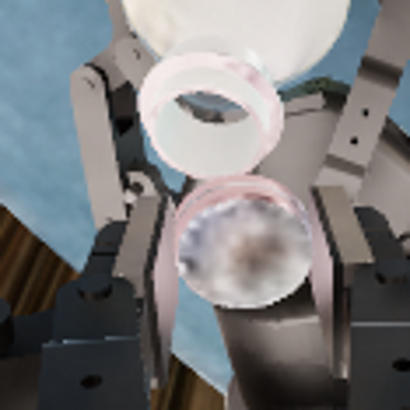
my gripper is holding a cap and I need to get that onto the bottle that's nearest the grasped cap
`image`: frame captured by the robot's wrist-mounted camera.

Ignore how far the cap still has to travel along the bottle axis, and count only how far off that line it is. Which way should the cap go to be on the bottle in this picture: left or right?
left

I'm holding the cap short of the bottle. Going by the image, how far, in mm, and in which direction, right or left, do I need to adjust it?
12 mm, left

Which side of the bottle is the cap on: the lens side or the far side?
the far side

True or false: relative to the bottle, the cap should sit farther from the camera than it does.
False

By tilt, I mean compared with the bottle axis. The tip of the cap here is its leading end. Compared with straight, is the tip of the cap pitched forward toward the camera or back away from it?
The tip is pitched back away from the camera.

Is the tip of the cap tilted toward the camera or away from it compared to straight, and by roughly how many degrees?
Away from the camera, 13.4°

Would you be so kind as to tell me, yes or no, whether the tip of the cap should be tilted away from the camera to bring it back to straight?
No

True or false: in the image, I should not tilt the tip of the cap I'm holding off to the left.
True

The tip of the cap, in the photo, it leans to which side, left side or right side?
left
